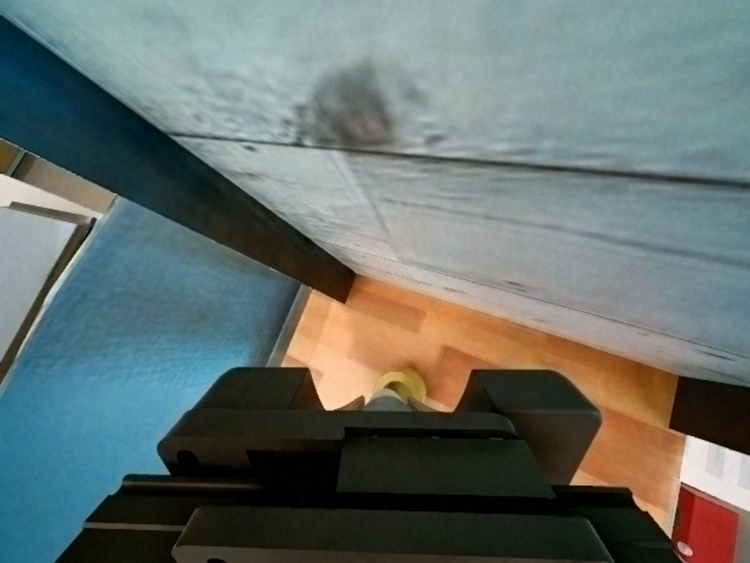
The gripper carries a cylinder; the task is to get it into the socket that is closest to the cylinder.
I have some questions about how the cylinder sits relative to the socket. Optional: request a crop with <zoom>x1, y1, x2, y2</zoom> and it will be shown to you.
<zoom>320, 330, 440, 450</zoom>
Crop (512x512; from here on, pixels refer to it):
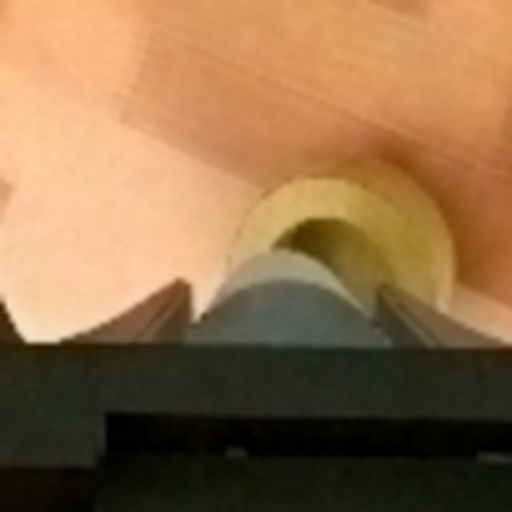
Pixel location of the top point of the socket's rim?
(326, 217)
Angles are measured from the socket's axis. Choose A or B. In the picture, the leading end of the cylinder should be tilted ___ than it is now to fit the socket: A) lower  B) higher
B
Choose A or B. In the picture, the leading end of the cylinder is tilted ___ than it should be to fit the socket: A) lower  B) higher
A
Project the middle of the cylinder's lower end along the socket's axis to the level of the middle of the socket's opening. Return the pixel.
(314, 291)
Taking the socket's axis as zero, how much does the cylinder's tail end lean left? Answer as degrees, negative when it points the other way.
-15
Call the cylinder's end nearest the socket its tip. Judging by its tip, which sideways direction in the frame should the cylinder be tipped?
Right
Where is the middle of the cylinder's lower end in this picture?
(281, 329)
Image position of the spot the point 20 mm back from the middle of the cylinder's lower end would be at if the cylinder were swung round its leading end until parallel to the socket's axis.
(254, 359)
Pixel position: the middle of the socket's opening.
(327, 291)
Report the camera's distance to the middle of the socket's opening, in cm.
25.1 cm
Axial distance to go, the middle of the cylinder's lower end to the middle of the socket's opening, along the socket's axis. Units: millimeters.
Can't tell exactly at this size: probably 24 to 50 mm. A closer look would help.
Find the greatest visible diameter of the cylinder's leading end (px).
163 px
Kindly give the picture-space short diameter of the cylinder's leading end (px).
144 px
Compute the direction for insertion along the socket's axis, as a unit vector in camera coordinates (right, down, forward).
[0.29, 0.23, 0.93]
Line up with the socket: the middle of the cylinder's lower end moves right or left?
right
